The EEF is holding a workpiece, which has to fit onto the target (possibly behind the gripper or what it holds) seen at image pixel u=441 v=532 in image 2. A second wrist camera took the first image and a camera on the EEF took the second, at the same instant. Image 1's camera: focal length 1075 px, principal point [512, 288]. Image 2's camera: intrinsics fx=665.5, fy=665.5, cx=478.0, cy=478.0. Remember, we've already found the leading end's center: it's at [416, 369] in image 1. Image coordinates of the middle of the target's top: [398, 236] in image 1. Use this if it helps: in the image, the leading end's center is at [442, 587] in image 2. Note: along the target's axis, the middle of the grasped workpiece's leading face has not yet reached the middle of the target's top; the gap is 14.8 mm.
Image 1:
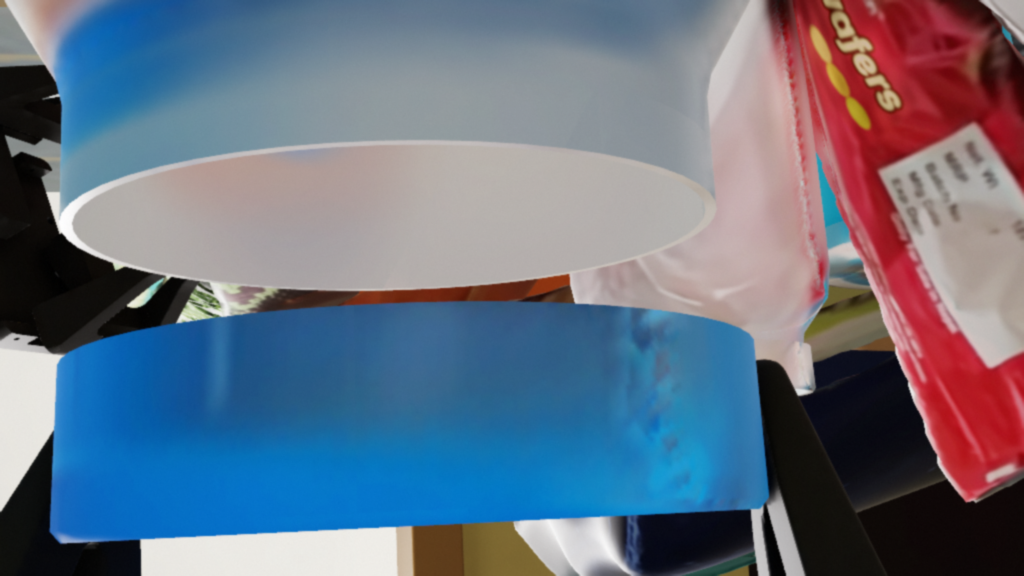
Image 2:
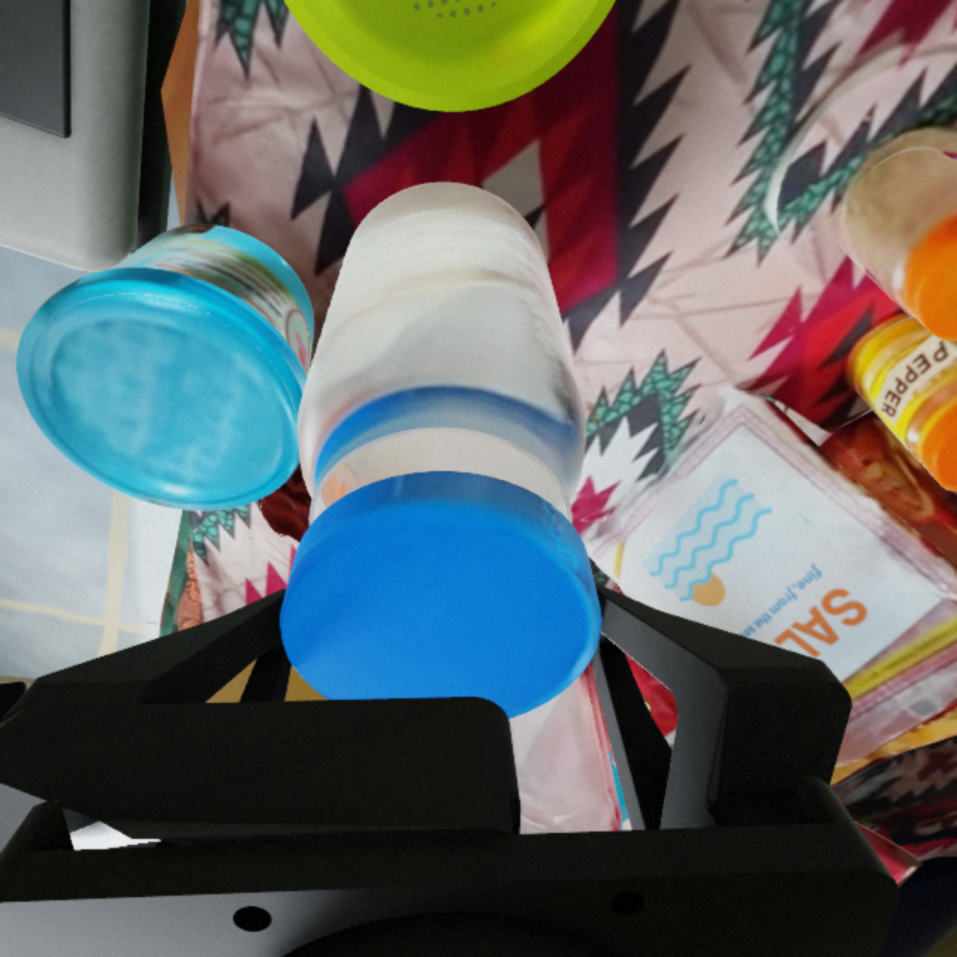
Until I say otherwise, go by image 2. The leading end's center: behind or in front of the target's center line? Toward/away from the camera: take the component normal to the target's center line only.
Behind
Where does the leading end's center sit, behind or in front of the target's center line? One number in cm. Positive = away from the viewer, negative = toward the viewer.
0.56
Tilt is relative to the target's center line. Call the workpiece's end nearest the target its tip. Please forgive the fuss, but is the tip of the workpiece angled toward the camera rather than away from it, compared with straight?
No
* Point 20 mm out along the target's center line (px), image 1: [404, 411]
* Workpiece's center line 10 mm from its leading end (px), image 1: [418, 454]
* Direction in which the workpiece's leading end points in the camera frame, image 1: [-0.05, -0.98, 0.21]
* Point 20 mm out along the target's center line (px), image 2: [440, 589]
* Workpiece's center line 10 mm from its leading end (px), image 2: [442, 617]
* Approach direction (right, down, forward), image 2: [-0.03, -0.65, 0.76]
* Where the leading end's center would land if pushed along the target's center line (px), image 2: [443, 546]
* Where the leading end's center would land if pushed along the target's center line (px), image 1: [412, 246]
